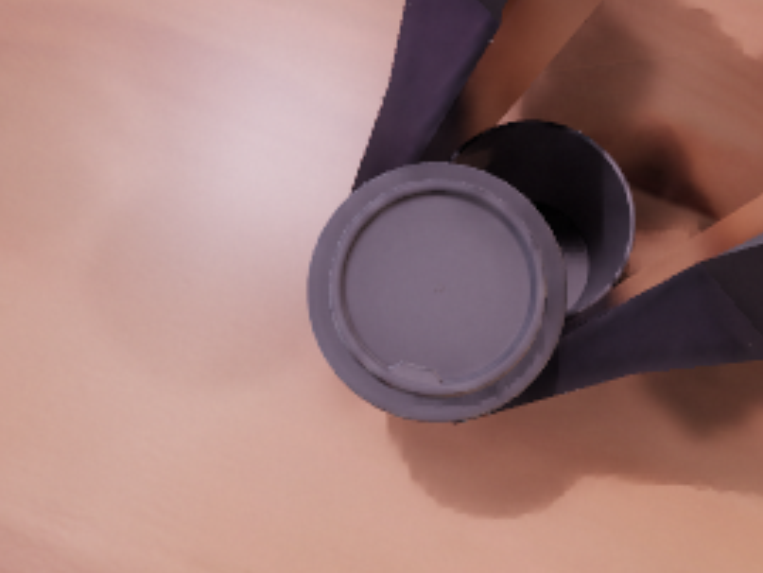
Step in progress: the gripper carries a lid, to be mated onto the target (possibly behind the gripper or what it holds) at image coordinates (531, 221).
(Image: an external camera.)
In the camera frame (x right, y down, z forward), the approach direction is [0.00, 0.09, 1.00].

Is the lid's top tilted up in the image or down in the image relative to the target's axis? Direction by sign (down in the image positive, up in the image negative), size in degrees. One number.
+2

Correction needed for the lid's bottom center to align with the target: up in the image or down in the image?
Up
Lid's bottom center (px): (437, 293)
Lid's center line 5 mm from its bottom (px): (438, 288)
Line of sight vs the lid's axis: 7°
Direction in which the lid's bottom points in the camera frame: [-0.06, 0.06, 1.00]

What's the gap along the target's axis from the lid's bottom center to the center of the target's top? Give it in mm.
Can't tell exactly when looking along the axis: about 0 to 10 mm. A side view would settle it.
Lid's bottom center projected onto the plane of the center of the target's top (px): (439, 300)
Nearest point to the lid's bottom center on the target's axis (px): (532, 210)
